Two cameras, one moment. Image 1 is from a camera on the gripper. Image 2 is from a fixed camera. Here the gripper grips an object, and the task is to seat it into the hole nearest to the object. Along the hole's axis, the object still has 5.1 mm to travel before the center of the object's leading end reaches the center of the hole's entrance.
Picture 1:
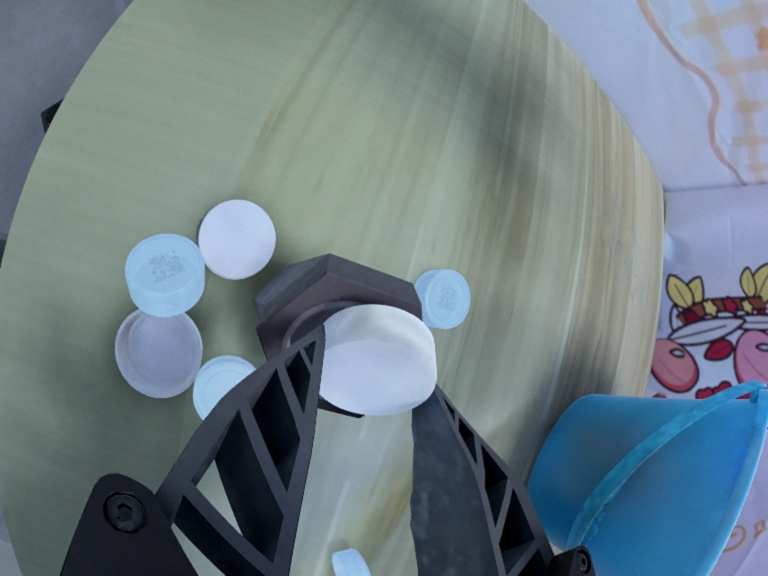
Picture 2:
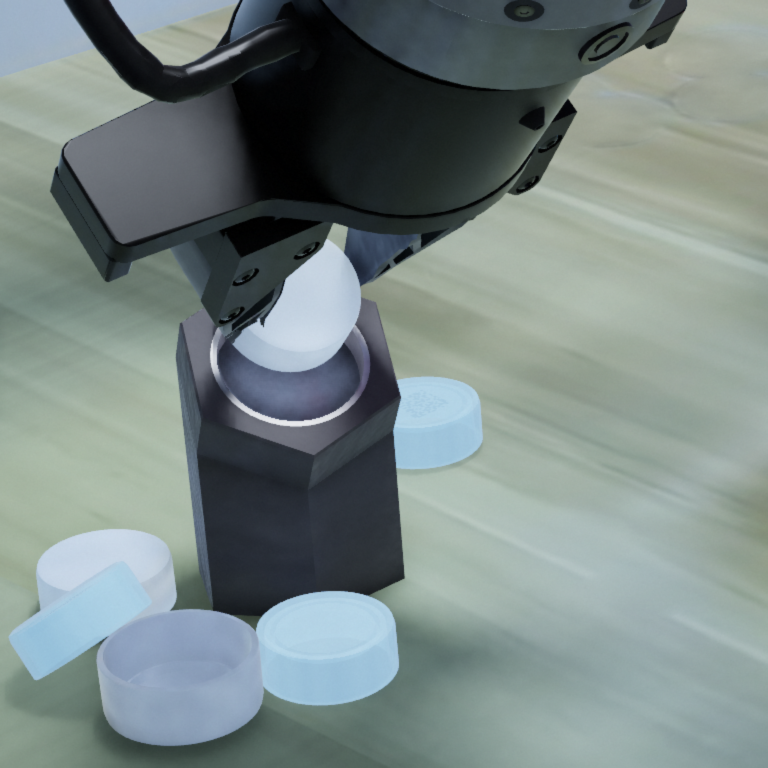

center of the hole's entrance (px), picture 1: x=344, y=357
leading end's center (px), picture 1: x=375, y=348
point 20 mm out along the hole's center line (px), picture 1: x=344, y=405
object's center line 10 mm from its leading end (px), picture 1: x=373, y=377
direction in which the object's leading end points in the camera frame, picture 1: [0.03, -0.61, 0.79]
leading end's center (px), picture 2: x=283, y=308
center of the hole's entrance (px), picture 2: x=290, y=358
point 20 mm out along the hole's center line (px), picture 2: x=299, y=310
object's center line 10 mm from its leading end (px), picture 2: x=293, y=292
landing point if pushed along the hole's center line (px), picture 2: x=281, y=321
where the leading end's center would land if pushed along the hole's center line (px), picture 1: x=373, y=338
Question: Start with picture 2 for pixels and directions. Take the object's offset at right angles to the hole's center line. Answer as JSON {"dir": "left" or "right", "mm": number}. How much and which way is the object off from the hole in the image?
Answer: {"dir": "left", "mm": 3.7}
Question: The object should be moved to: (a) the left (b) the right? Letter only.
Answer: b
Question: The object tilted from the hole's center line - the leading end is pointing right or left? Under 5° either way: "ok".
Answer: left
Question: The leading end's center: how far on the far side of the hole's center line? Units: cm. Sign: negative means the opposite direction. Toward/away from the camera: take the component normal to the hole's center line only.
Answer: 1.02
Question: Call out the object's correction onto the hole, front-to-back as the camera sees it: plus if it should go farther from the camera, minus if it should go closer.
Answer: -10.2 mm
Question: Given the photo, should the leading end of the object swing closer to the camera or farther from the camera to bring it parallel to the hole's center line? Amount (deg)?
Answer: closer, 10°
